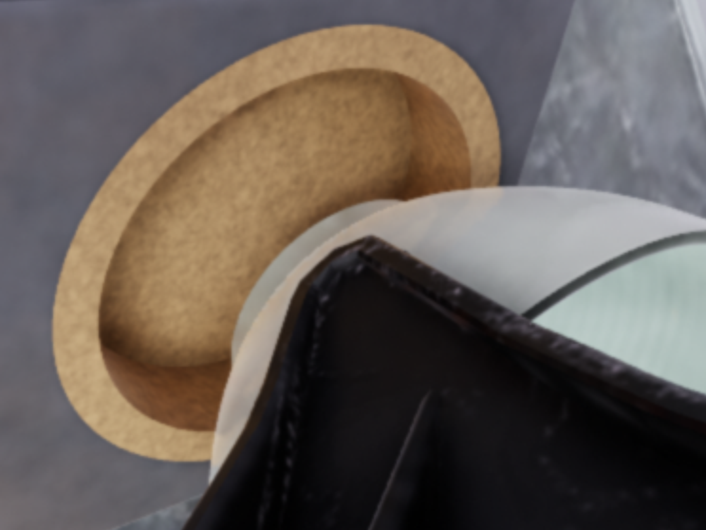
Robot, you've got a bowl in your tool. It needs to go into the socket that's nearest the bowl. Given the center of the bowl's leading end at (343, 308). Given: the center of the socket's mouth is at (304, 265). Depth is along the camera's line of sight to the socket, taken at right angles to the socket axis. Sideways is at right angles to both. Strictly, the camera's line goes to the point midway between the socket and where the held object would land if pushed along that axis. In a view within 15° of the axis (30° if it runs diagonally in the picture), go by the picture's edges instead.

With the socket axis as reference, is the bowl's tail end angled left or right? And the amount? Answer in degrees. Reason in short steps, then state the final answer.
Leading end at (343, 308)
10 mm back along its center line: (370, 337)
If it were straight, that would be at (370, 338)
The difference has a component of 0.3 px right
At about 4.88 px/mm, that's 0.3 / 4.88 = 0.1 mm
Its tail end leans asin(0.1 / 10) = 1° that way, so its leading end points left
Final answer: 1 degree right

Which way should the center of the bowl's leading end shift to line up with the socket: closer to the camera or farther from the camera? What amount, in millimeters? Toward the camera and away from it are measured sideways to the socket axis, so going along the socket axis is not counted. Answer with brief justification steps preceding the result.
Leading end at (343, 308), socket at (304, 265)
Gap along the axis ≈ 2.1 mm
Pushed straight in, it lands at (337, 302)
Its miss has a component of 50.1 px farther from the camera
Scale that way ≈ 2.98 px/mm
Offset = 50.1 / 2.98 = 16.8 mm
Final answer: 16.8 mm closer
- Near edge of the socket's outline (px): (191, 142)
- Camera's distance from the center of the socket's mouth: 18.0 cm
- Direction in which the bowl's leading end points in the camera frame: [-0.53, -0.50, 0.69]
